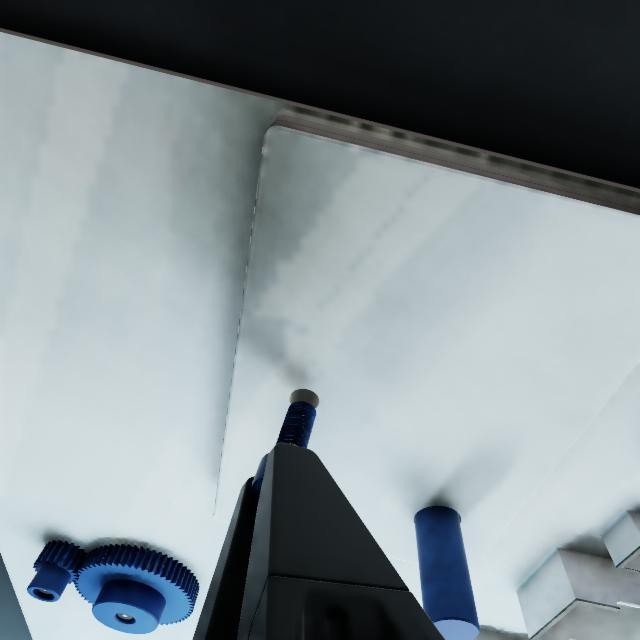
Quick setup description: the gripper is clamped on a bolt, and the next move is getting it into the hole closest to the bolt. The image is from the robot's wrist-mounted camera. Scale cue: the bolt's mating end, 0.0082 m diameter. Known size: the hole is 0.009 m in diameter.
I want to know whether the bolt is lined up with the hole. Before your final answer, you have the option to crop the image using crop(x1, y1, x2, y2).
crop(250, 360, 360, 470)
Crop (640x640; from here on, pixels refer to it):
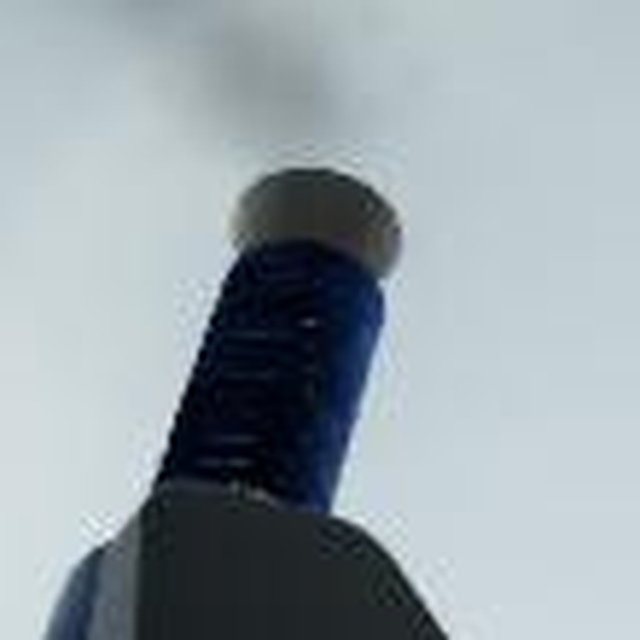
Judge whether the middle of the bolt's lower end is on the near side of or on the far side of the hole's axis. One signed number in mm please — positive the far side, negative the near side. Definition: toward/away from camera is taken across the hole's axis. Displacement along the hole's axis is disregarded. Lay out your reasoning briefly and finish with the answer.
Leading end at [305, 296], hole at [315, 234]
Gap along the axis ≈ 6.8 mm
Pushed straight in, it lands at [321, 202]
Its miss has a component of 33.2 px to the near side
Scale that way ≈ 14.12 px/mm
Offset = 33.2 / 14.12 = 2.4 mm
Answer: -2.4
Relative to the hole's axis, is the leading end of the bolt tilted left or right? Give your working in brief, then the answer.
Leading end at [305, 296]
10 mm back along its center line: [257, 447]
If it were straight, that would be at [278, 450]
The difference has a component of 21.1 px left
At about 21.58 px/mm, that's 21.1 / 21.58 = 1.0 mm
Its back end leans asin(1.0 / 10) = 6° that way, so its leading end points right
Answer: Right
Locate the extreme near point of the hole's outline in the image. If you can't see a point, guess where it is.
[326, 171]
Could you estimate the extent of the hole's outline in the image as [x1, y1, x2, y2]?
[230, 170, 400, 297]
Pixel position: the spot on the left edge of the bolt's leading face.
[225, 276]
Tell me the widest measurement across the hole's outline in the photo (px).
172 px
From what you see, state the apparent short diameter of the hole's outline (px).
125 px
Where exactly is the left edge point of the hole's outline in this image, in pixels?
[230, 219]
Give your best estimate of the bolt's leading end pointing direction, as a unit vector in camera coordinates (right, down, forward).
[0.19, -0.52, 0.83]
